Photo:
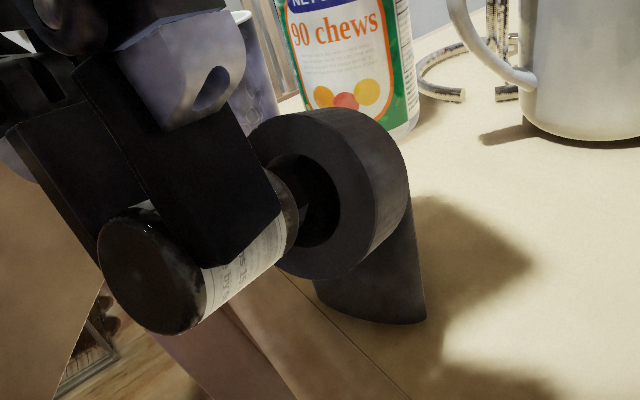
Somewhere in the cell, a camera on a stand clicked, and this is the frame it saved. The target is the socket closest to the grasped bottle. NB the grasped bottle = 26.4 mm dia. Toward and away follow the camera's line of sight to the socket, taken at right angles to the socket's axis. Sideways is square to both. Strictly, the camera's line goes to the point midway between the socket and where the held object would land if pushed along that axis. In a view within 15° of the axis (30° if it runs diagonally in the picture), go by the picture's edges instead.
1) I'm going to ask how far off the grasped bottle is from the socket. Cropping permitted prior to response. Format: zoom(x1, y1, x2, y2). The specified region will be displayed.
zoom(60, 40, 400, 380)
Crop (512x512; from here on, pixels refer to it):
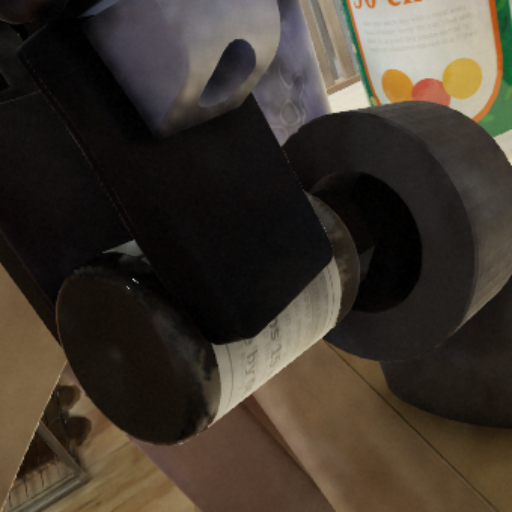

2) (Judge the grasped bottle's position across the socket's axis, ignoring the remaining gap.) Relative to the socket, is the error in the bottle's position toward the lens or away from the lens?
Away from the lens

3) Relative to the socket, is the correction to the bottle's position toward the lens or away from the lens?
Toward the lens

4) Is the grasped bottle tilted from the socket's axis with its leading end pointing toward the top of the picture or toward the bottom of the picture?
Up

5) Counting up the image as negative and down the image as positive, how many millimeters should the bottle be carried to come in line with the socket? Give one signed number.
+3 mm

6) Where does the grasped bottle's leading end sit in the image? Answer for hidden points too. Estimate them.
[330, 239]

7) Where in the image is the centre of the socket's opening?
[356, 243]

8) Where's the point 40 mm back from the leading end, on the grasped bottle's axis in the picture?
[157, 339]

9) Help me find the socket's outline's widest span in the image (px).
148 px

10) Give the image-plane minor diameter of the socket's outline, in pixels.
116 px

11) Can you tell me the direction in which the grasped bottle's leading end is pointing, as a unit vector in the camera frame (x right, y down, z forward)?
[0.49, -0.33, 0.81]

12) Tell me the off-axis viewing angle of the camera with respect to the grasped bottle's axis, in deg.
41 degrees

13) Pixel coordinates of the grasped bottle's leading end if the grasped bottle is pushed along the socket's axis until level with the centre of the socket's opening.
[342, 234]

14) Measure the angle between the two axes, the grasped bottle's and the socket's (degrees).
4 degrees
